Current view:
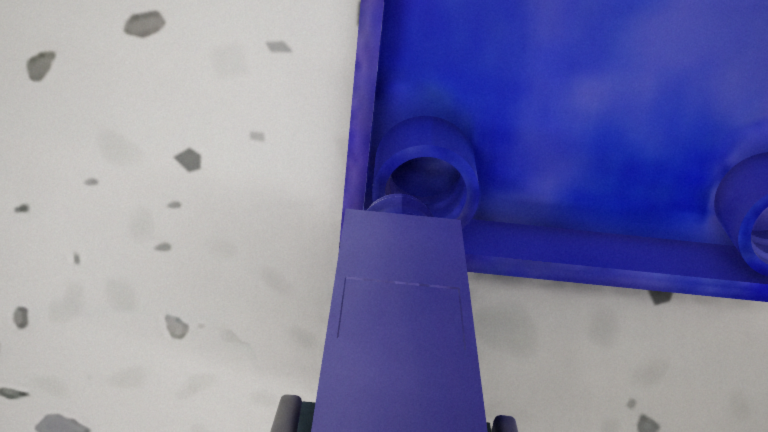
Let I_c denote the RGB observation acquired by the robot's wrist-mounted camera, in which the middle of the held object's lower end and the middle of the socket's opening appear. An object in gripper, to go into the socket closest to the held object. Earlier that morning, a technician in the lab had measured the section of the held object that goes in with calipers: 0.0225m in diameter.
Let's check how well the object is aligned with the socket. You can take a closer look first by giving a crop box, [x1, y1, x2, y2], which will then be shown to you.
[210, 90, 530, 410]
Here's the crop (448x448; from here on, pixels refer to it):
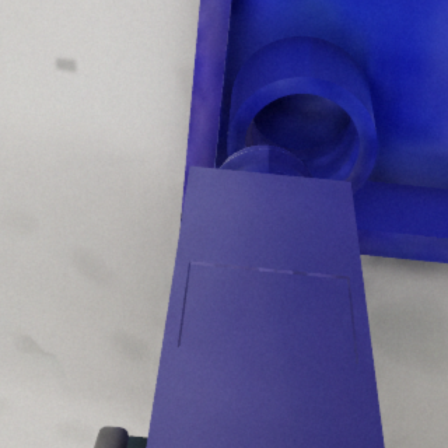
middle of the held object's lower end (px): (263, 189)
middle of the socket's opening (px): (302, 146)
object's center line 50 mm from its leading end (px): (261, 311)
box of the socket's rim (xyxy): [244, 93, 359, 198]
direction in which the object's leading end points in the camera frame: [0.02, -0.41, 0.91]
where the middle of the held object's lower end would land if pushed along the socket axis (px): (264, 155)
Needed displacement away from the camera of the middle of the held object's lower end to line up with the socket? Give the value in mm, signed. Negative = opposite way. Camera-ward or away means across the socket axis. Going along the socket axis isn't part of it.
-2
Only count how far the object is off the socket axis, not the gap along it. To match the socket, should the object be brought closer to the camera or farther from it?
Closer
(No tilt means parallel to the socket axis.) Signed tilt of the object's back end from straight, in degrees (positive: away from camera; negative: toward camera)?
-2°
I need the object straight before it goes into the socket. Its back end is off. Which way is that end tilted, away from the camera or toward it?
Toward the camera.
